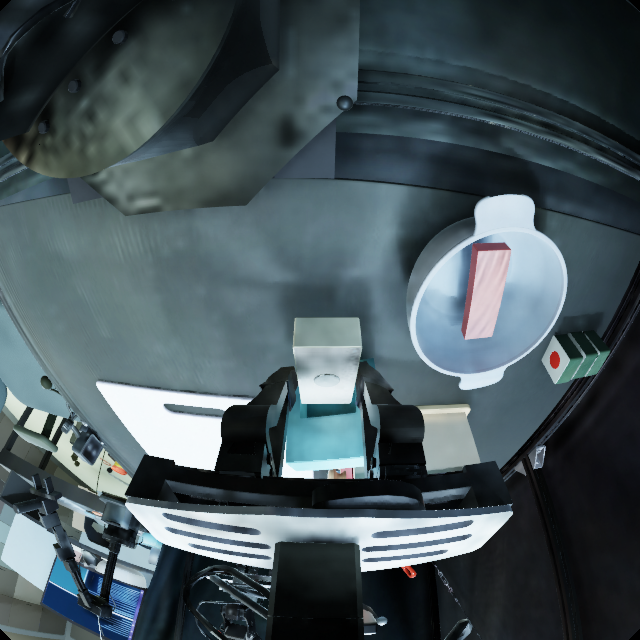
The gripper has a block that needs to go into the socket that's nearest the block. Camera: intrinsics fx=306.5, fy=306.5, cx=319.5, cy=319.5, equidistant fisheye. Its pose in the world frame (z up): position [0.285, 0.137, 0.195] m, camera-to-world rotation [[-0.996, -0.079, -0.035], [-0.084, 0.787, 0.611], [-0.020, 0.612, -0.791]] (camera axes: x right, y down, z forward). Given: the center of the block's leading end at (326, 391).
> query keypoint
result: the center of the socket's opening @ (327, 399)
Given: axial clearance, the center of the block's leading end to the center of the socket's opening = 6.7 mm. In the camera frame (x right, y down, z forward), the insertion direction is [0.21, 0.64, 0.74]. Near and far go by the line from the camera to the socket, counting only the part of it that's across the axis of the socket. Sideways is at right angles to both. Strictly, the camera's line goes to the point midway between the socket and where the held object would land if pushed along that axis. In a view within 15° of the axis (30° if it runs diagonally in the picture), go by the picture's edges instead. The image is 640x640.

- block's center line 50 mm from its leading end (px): (327, 351)
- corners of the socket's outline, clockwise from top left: (300, 386), (353, 380), (356, 412), (299, 418)
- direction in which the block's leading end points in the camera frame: [0.00, 0.65, 0.76]
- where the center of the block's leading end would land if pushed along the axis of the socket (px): (327, 395)
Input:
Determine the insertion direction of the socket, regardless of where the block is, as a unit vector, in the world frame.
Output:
[-0.29, 0.94, -0.20]
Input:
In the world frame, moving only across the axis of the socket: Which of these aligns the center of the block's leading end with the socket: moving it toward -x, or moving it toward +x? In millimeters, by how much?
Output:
+x, 0.4 mm
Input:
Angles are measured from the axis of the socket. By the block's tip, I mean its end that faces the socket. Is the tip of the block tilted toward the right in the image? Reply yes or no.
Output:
no
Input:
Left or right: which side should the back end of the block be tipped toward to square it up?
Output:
Left
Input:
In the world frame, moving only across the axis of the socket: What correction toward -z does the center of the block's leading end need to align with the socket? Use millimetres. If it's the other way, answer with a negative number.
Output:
-3.3
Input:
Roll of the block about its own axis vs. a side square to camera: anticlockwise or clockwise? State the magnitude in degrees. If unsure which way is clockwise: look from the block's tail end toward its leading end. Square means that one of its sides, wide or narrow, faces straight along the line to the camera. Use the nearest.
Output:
anticlockwise, 2°
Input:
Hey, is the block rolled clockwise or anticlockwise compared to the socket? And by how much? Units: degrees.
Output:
clockwise, 1°
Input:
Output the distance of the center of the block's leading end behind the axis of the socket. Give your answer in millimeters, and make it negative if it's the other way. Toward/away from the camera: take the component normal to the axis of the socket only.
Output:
3.0
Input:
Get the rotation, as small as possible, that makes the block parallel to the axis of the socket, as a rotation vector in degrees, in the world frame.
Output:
[-1, 2, 12]
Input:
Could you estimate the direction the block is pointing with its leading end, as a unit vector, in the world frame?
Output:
[-0.08, 0.98, -0.20]
